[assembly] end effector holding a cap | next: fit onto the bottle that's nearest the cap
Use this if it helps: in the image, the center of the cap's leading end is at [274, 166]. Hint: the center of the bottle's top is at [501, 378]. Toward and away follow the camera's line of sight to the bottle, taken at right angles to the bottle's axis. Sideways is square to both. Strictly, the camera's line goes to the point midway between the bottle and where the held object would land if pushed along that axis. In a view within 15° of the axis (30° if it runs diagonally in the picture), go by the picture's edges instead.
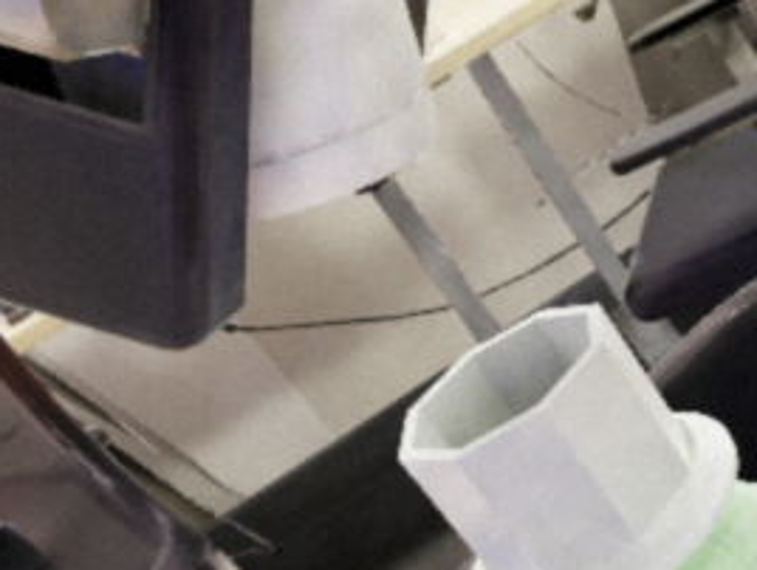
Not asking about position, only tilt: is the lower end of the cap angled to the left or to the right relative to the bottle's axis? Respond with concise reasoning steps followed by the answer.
Lower end at [274, 166]
10 mm back along its center line: [235, 56]
If it were straight, that would be at [200, 69]
The difference has a component of 35.8 px to the right
At about 12.13 px/mm, that's 35.8 / 12.13 = 3.0 mm
Its back end leans asin(3.0 / 10) = 17° that way, so its lower end points to the left
=> left
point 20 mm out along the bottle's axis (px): [380, 214]
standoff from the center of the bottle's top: 28.5 mm
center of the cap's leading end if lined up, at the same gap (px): [323, 137]
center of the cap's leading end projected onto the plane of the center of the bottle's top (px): [457, 405]
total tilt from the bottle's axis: 19°
